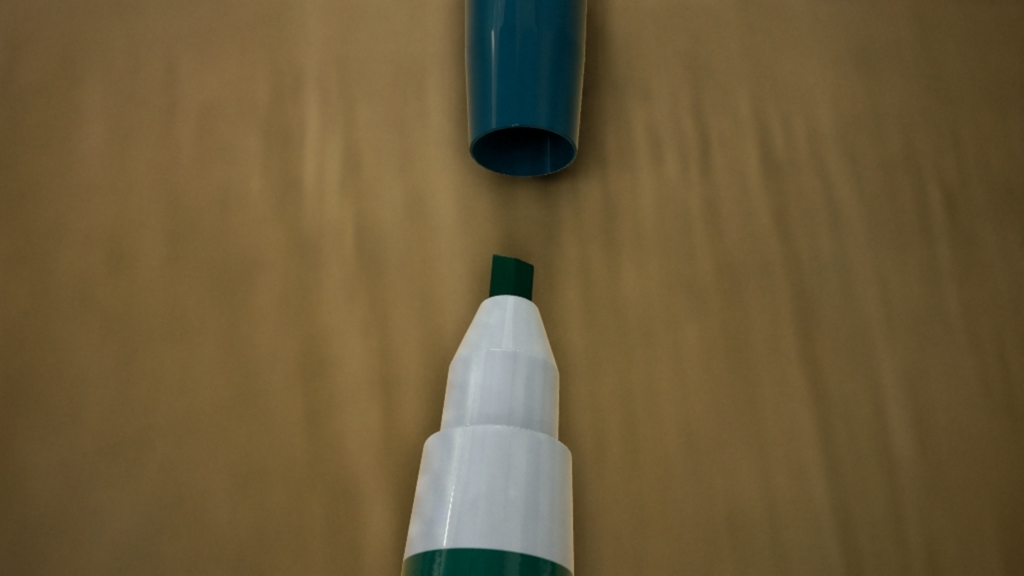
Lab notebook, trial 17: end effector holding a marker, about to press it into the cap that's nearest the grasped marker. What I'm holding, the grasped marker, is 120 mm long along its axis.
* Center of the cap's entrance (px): (523, 152)
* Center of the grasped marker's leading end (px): (509, 252)
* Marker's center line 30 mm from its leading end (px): (488, 503)
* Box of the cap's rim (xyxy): [473, 127, 573, 175]
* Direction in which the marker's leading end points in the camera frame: [0.07, -0.88, 0.47]
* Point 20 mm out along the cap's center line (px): (520, 297)
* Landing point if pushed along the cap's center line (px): (512, 116)
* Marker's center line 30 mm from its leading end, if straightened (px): (503, 512)
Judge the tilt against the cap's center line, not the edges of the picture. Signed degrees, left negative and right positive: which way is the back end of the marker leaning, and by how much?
-3.0°
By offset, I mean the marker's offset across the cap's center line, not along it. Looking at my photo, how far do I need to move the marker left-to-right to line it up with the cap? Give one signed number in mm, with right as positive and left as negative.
+1.4 mm
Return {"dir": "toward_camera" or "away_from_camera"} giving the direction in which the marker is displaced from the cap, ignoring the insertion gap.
{"dir": "toward_camera"}
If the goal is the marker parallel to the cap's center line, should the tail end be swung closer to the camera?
No
